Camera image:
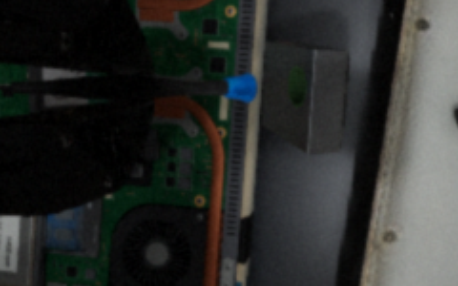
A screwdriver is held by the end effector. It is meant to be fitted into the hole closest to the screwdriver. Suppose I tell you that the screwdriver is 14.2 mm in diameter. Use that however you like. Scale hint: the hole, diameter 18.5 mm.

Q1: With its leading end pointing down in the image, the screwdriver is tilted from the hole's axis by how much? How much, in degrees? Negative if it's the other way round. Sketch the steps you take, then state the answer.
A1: Leading end at [251, 87]
50 mm back along its center line: [146, 87]
If it were straight, that would be at [144, 89]
The difference has a component of 1.4 px up in the image
At about 2.29 px/mm, that's 1.4 / 2.29 = 0.6 mm
Its tail end leans asin(0.6 / 50) = 1° that way, so its leading end points down in the image
Answer: 1
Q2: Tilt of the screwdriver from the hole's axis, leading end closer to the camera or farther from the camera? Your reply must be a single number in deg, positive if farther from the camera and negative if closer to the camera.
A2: 5
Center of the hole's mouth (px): [296, 86]
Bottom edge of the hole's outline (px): [297, 104]
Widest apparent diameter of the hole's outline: 36 px
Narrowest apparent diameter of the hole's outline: 16 px
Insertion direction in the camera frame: [0.87, -0.01, 0.49]
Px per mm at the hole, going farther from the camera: 0.9
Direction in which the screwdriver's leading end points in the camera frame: [0.82, 0.00, 0.57]
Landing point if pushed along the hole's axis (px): [294, 87]
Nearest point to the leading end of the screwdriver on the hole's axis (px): [253, 87]
